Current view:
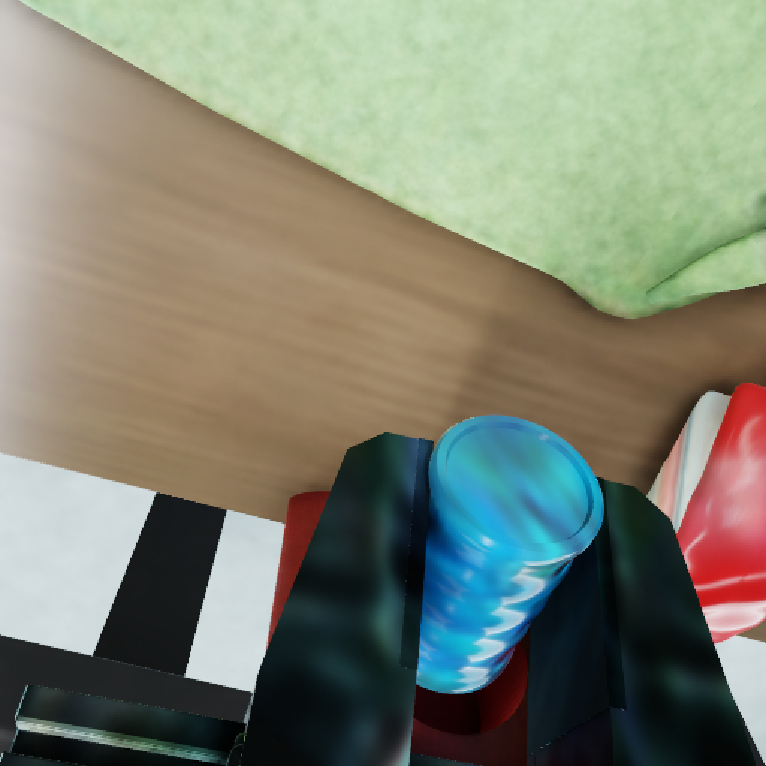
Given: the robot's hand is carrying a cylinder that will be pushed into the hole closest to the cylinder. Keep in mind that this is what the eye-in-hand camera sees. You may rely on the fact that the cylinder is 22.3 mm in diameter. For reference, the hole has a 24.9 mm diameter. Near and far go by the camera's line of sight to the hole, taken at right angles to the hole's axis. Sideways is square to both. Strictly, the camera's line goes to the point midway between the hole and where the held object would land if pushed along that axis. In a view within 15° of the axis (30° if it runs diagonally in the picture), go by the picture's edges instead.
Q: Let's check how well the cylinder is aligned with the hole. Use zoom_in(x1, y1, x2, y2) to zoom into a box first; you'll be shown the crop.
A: zoom_in(230, 390, 600, 760)
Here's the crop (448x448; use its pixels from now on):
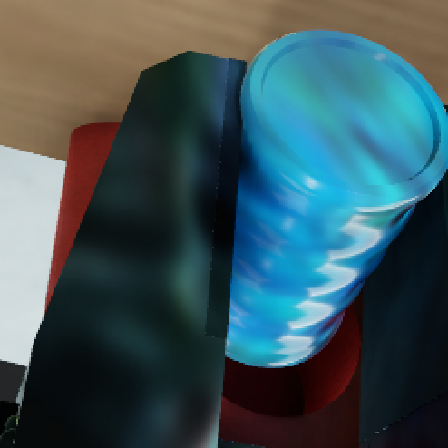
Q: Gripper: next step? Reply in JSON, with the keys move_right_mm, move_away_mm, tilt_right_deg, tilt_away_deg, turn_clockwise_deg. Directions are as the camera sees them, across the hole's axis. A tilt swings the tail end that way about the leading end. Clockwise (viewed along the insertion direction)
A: {"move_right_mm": 3.5, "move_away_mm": -0.1, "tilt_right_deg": 2, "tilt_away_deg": 0, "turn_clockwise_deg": 0}
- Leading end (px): (255, 283)
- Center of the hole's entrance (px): (267, 317)
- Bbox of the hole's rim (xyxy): [172, 230, 360, 416]
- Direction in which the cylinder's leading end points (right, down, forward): [-0.23, 0.70, 0.67]
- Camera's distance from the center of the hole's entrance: 13.7 cm
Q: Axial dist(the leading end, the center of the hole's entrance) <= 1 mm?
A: No
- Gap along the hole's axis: 4.4 mm
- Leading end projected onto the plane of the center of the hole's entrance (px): (245, 300)
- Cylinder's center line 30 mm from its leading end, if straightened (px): (344, 144)
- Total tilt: 2°
